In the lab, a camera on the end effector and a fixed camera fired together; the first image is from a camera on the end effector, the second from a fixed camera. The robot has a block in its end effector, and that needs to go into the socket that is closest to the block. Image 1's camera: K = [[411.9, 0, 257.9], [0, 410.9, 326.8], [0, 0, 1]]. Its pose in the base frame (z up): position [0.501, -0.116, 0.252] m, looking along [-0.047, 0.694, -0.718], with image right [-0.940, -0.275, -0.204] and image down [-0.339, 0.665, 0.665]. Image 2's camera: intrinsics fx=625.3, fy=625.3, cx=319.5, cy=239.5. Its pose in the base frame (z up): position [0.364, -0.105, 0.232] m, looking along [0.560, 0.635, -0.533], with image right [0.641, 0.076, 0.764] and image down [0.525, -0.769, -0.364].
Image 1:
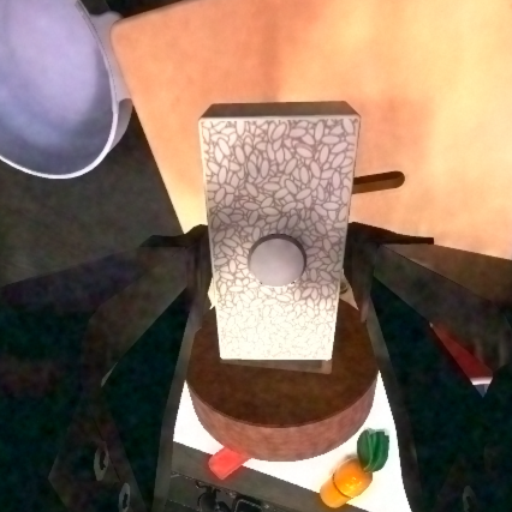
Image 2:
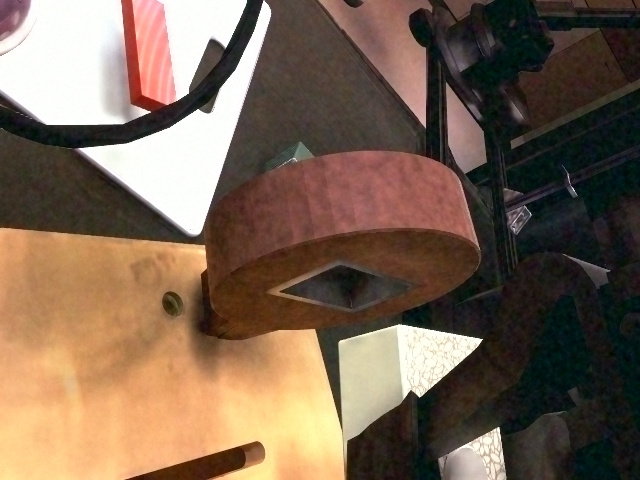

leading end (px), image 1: (275, 339)
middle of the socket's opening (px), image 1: (279, 343)
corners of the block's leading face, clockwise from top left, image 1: (226, 320), (324, 321), (331, 361), (220, 359)
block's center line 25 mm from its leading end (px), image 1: (276, 274)
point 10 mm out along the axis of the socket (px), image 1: (278, 325)
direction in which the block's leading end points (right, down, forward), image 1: [0.01, 0.81, 0.58]
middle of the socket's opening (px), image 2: (346, 289)
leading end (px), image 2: (413, 339)
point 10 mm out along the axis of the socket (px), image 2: (352, 320)
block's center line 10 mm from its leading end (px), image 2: (417, 378)
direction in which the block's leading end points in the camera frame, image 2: [-0.04, -0.93, 0.36]
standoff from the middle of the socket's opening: 22 mm
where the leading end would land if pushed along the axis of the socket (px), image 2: (396, 264)
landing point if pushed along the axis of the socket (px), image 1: (278, 381)
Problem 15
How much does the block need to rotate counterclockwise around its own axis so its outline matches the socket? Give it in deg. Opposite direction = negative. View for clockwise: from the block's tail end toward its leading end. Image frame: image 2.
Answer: -10
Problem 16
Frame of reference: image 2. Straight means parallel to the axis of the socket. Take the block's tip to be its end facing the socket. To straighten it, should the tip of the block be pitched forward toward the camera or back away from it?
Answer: The tip should be pitched back away from the camera.
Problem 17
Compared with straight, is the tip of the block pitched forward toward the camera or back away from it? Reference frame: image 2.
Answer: The tip is pitched forward toward the camera.
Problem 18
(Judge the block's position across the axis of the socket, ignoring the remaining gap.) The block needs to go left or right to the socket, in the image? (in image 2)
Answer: Left
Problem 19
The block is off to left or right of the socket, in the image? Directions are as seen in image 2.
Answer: Right
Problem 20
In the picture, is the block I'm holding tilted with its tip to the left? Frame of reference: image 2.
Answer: No
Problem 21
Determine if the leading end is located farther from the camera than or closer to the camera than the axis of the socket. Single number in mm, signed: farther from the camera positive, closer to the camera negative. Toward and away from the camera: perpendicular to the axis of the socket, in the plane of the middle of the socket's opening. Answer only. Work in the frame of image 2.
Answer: -13
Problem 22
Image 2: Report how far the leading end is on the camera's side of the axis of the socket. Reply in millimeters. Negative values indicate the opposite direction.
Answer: 13
